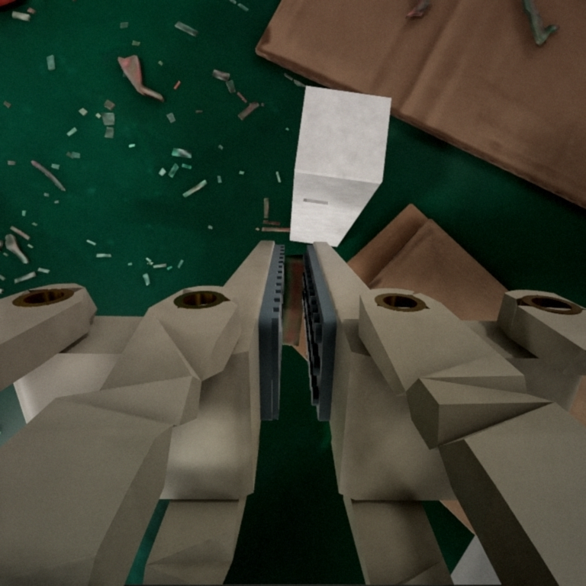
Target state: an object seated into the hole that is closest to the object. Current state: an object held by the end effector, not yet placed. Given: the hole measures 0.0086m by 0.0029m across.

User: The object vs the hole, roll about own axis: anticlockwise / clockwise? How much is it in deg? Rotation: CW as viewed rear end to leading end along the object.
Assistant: Anticlockwise, 3.4°
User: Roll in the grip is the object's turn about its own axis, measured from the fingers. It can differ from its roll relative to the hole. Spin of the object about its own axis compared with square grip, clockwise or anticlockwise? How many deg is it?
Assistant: Anticlockwise, 2.7°
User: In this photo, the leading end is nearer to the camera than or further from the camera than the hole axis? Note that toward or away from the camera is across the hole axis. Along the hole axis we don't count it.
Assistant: Nearer
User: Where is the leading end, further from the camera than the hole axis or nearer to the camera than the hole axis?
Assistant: Nearer
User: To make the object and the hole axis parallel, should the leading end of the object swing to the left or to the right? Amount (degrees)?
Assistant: Right, 1.0°
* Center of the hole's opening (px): [316, 201]
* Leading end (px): [298, 253]
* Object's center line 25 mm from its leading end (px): [289, 330]
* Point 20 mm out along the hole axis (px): [308, 259]
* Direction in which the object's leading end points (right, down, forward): [0.11, -0.99, 0.10]
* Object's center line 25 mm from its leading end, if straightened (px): [287, 330]
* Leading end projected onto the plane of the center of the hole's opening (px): [305, 196]
